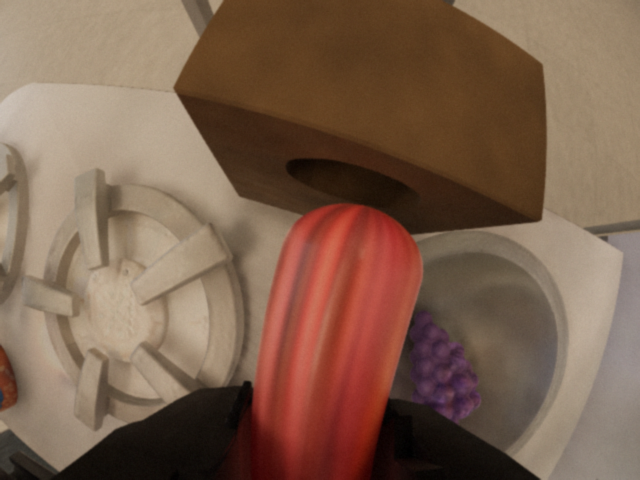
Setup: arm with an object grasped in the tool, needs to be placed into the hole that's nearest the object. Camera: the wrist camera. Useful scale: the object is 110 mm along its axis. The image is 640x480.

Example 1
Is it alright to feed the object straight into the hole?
No. Swing the object's rear end 13 degrees left, pivoting on its leading end. Shift the object 10 mm farther from the camera. Then slide it straight in.
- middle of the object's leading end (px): [348, 204]
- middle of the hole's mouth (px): [352, 186]
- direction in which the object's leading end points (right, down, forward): [0.05, -1.00, 0.05]
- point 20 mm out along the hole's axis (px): [327, 274]
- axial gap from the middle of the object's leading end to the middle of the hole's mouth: 6 mm
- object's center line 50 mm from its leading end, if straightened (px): [279, 442]
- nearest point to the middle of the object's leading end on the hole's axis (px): [344, 213]
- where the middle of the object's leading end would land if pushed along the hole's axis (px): [357, 173]
